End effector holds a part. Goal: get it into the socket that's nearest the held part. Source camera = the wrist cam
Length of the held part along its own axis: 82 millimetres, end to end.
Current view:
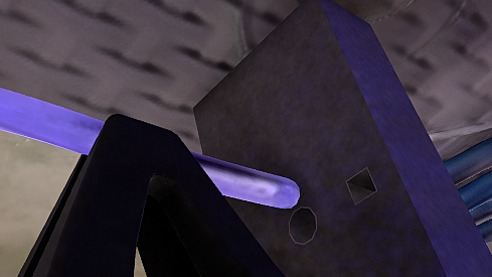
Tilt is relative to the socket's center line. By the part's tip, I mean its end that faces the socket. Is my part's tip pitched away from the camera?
No.
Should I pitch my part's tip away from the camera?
Yes.
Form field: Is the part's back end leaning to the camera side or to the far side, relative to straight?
The back end leans 4° to the far side.
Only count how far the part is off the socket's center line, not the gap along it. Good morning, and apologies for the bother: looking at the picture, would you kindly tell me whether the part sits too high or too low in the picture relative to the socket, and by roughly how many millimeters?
Too high, by 5.7 mm
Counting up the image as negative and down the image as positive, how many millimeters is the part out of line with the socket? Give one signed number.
-5.7 mm
